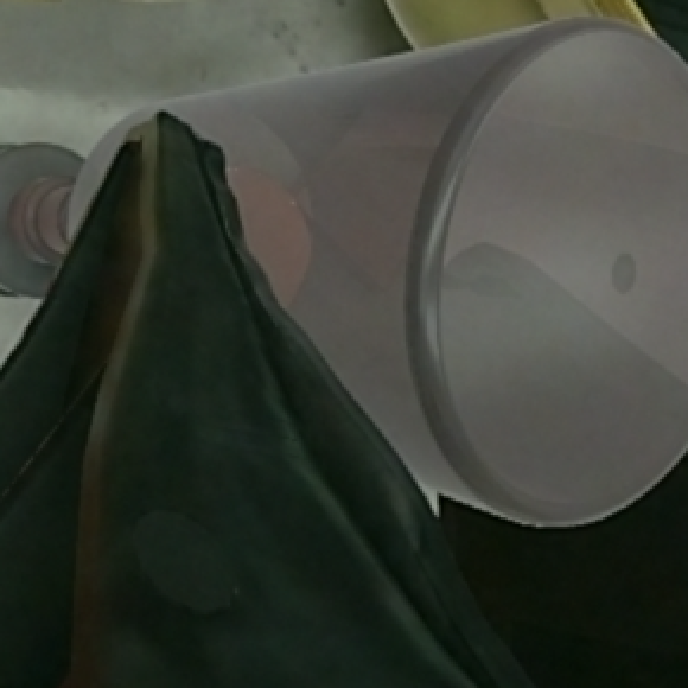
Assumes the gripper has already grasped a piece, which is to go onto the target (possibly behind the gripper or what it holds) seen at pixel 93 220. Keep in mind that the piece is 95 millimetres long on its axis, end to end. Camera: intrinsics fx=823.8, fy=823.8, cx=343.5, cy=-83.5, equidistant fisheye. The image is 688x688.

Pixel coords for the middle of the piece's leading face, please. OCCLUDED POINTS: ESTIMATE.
(197, 229)
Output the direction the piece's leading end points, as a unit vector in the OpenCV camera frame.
[-0.56, 0.26, 0.79]
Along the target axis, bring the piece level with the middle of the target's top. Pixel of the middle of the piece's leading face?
(137, 229)
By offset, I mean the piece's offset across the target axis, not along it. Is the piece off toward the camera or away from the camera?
away from the camera
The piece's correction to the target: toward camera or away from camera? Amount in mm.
Toward camera, 10 mm.
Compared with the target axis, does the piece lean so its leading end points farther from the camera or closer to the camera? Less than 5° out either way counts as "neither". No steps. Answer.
neither
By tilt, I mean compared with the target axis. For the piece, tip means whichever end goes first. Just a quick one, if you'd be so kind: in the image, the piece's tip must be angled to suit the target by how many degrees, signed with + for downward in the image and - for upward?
+4°
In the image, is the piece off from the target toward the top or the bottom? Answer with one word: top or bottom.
bottom
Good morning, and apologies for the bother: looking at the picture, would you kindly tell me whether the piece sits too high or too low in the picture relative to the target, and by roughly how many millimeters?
Too low, by 2 mm
